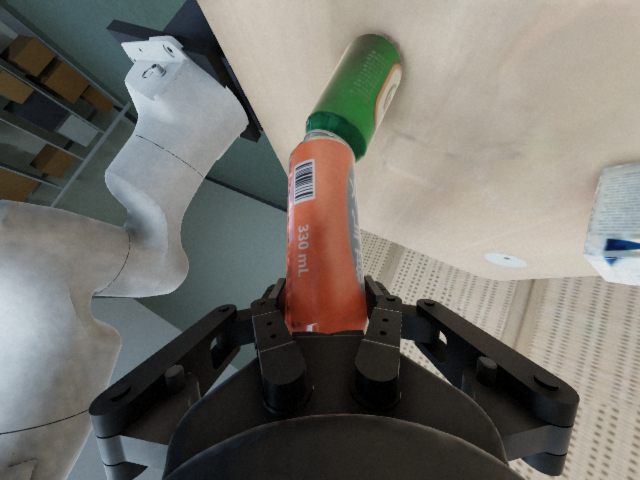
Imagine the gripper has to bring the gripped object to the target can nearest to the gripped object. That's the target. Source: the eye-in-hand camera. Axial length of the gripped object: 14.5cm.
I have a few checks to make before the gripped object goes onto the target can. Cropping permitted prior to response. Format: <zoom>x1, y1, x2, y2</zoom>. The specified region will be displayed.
<zoom>80, 0, 470, 390</zoom>
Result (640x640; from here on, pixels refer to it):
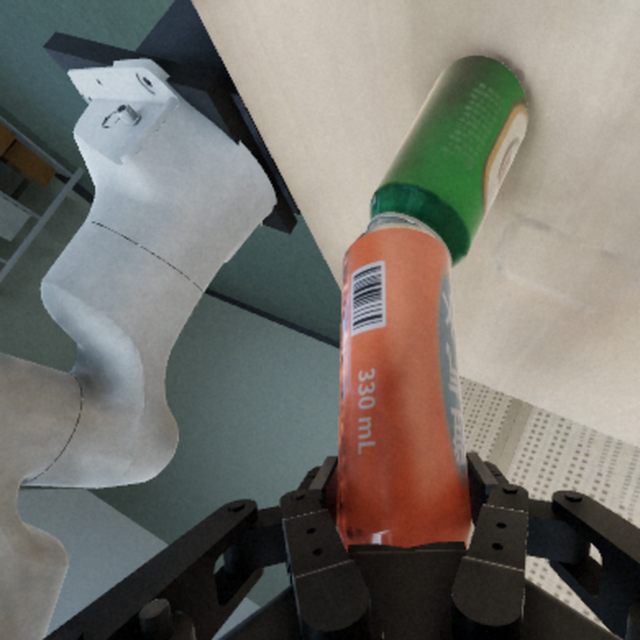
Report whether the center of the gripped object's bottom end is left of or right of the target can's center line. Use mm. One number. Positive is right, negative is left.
-5
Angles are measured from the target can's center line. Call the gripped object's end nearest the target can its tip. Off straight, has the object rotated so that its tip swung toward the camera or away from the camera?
Away from the camera
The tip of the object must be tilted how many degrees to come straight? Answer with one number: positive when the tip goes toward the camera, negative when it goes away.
+13°
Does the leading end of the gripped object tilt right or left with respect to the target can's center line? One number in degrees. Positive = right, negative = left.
-24
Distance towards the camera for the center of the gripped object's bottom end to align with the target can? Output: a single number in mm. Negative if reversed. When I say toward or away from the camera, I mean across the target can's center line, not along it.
-16
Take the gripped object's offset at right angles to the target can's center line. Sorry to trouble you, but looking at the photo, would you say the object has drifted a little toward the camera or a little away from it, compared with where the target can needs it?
toward
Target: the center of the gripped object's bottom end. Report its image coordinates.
(395, 256)
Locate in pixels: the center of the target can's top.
(407, 253)
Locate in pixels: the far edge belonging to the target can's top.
(396, 273)
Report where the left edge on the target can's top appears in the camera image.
(366, 228)
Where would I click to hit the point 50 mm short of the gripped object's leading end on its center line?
(398, 341)
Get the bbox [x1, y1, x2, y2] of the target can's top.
[365, 215, 450, 283]
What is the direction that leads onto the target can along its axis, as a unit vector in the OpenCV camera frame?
[0.43, -0.89, 0.17]
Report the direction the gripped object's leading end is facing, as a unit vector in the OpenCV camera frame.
[-0.02, -0.96, 0.27]
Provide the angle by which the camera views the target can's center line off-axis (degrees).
58 deg
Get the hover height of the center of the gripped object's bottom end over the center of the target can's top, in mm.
15 mm
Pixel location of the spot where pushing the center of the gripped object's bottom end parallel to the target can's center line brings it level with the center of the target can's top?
(407, 234)
